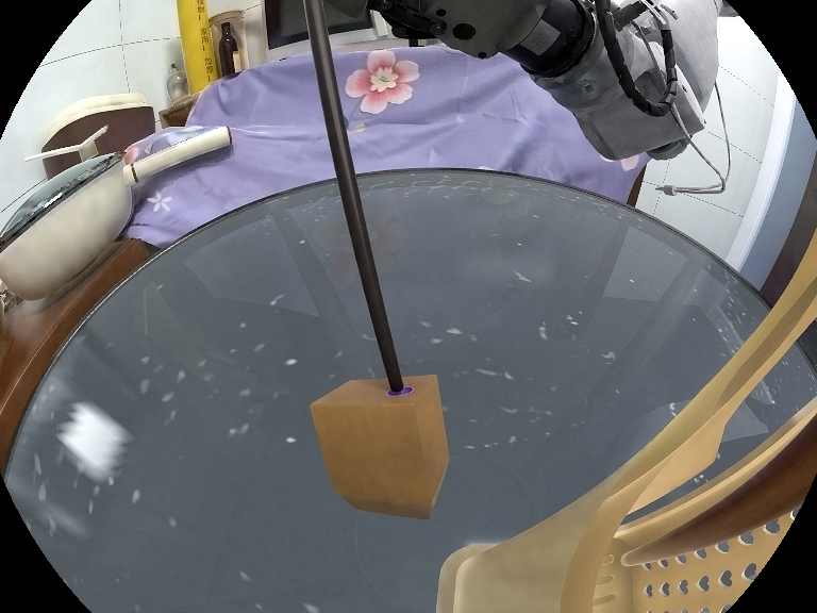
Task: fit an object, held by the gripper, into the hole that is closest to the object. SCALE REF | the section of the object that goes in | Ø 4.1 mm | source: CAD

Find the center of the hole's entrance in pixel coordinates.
x=400, y=391

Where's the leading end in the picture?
x=398, y=390

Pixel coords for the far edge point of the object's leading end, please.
x=397, y=388

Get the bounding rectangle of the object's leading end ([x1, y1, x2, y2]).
[391, 387, 404, 393]

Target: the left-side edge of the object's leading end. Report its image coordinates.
x=391, y=392

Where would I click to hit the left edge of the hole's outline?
x=387, y=393

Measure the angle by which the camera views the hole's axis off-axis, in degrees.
73

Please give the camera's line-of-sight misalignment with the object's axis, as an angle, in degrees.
71

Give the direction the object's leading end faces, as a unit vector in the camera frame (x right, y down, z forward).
[0.24, 0.97, 0.07]

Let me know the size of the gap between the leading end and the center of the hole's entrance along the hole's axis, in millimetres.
0.1

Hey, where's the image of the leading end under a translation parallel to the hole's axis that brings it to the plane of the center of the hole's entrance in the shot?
x=398, y=390

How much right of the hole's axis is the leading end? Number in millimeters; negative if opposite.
-0.5

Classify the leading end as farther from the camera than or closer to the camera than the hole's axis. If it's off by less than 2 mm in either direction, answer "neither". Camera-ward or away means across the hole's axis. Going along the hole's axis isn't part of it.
neither

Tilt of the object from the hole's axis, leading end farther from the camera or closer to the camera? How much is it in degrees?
2° farther

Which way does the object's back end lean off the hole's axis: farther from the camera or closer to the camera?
Closer

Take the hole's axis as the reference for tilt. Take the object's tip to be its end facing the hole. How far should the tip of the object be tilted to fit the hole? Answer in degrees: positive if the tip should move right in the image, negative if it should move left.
-4°

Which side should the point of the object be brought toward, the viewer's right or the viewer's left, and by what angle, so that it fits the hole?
The viewer's left, 4°
